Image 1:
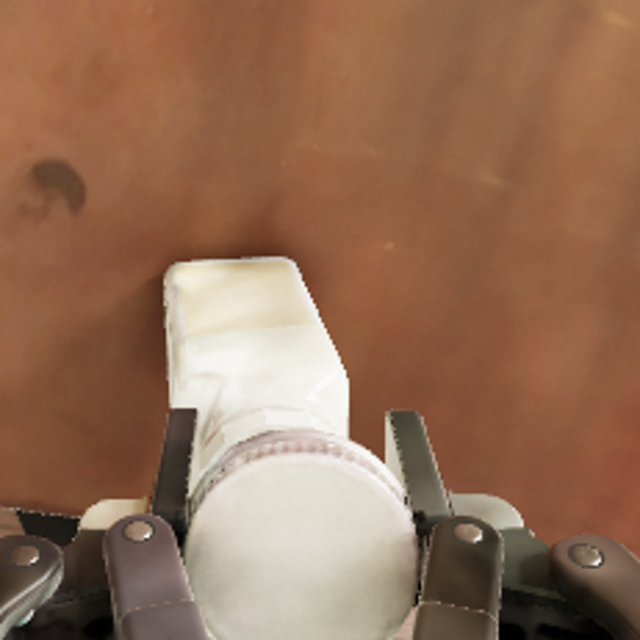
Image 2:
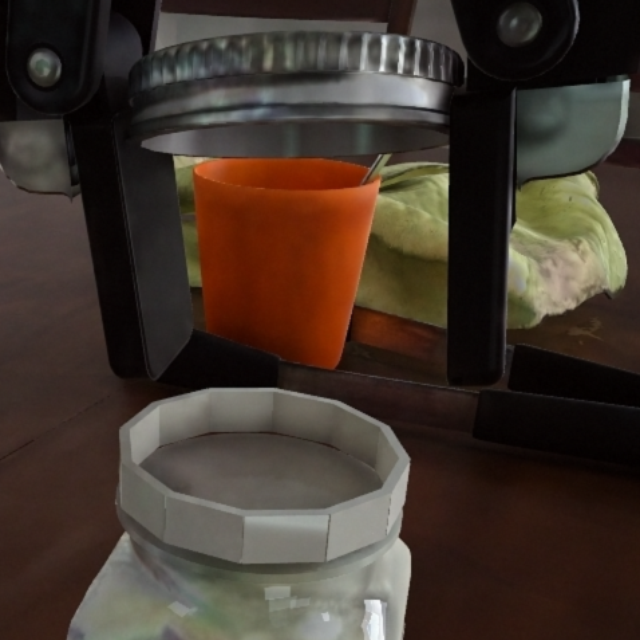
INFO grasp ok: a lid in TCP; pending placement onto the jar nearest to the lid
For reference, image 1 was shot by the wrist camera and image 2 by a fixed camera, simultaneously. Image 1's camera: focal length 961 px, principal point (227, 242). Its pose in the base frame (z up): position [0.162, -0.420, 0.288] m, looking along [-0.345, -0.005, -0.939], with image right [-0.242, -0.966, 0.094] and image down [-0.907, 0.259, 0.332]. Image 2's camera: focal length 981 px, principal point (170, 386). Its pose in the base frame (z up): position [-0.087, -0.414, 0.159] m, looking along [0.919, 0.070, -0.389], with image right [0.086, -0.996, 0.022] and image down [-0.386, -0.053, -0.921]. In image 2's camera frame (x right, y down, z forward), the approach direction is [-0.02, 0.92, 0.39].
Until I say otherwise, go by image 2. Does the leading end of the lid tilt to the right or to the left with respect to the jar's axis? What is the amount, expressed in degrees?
3° right
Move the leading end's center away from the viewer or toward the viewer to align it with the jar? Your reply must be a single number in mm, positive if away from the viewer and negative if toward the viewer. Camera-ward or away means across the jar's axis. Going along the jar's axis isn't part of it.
-14.9
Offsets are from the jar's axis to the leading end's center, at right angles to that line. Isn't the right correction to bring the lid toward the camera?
Yes
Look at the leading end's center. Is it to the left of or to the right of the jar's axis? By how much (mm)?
1.4 mm right
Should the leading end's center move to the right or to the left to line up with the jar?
left
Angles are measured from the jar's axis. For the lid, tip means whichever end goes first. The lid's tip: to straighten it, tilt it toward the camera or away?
Away, by 15°.
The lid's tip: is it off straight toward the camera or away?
Toward, by 15°.
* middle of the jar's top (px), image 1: (277, 497)
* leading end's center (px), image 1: (298, 543)
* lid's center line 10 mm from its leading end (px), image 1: (301, 566)
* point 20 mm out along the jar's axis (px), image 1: (291, 552)
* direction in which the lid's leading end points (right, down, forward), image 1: [0.01, -0.10, 0.99]
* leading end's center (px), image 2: (292, 144)
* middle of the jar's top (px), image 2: (261, 442)
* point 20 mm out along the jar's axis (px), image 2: (270, 298)
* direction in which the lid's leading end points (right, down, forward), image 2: [0.00, 0.99, 0.14]
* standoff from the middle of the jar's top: 36.5 mm
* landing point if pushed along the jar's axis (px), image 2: (274, 399)
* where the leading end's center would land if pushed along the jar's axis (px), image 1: (271, 440)
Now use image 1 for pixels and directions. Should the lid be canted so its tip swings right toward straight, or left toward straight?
Left
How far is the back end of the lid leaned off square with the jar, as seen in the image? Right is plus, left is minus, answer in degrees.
-3°
